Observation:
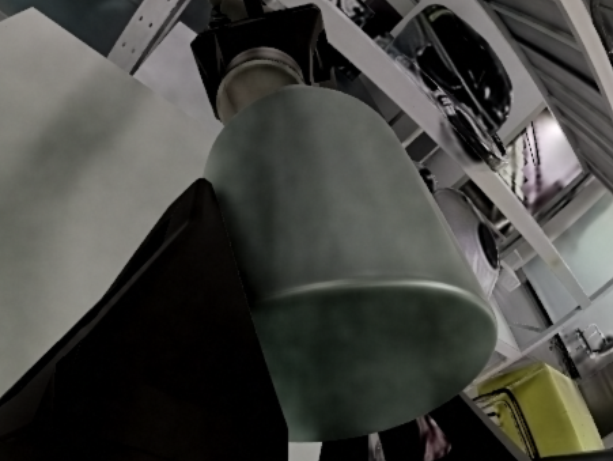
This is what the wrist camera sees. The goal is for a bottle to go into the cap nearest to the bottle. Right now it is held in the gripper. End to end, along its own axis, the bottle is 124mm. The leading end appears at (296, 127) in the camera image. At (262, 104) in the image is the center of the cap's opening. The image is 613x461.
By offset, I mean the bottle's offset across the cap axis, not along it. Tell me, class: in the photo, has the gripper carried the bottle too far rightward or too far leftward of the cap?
It has carried it too far rightward.

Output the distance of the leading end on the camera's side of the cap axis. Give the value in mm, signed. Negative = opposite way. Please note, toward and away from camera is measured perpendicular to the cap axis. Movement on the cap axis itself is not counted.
4.7

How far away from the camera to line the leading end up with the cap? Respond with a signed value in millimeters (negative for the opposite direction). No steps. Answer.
4.7

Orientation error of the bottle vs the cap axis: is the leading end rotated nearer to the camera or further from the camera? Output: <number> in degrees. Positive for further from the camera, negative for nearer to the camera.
0

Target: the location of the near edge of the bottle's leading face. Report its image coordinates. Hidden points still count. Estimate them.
(296, 84)

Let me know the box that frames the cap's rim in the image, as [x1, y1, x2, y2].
[220, 63, 304, 141]

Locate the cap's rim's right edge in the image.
(305, 102)

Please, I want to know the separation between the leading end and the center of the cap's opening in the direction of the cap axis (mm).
40.3 mm

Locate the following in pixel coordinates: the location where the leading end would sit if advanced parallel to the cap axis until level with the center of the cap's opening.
(292, 95)

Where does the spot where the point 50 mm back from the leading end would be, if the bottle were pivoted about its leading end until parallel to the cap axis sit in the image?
(304, 192)

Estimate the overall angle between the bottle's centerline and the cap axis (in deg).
1°
